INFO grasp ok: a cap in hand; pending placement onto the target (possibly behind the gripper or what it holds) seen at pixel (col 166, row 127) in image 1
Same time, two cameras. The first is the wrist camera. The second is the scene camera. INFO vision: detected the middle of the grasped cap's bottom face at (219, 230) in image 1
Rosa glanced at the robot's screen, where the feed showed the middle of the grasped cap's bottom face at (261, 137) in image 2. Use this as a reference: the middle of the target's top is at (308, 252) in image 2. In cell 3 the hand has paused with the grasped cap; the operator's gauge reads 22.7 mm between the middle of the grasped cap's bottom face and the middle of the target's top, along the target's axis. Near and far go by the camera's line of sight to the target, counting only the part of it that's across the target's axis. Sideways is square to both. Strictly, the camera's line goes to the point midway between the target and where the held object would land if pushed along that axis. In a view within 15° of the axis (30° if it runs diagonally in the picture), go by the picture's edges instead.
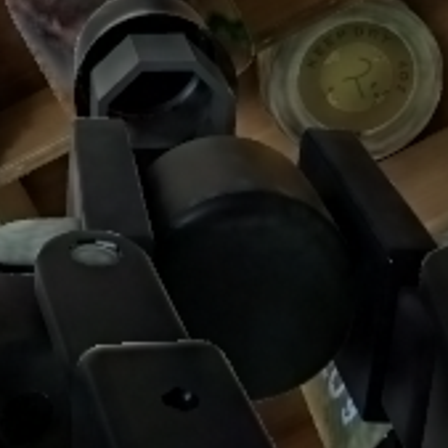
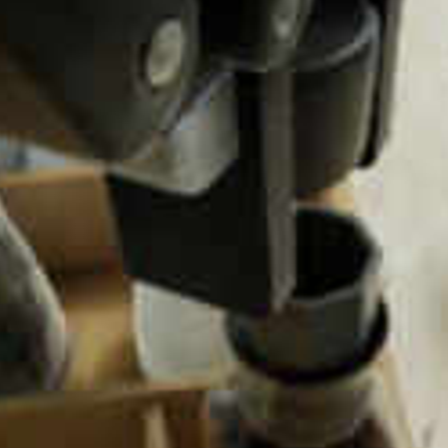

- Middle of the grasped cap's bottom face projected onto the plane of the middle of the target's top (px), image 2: (263, 260)
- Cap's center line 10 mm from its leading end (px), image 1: (234, 268)

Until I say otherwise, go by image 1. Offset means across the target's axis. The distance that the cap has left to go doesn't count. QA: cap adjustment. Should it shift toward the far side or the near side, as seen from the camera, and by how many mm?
Near side, 7 mm

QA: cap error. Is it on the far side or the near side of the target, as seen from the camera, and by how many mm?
Far side, 7 mm

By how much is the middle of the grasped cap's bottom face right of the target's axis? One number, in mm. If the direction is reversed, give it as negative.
2

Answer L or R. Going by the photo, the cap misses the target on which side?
R
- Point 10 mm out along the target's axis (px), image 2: (310, 201)
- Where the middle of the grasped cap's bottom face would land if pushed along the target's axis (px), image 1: (193, 162)
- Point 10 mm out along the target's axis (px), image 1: (176, 153)
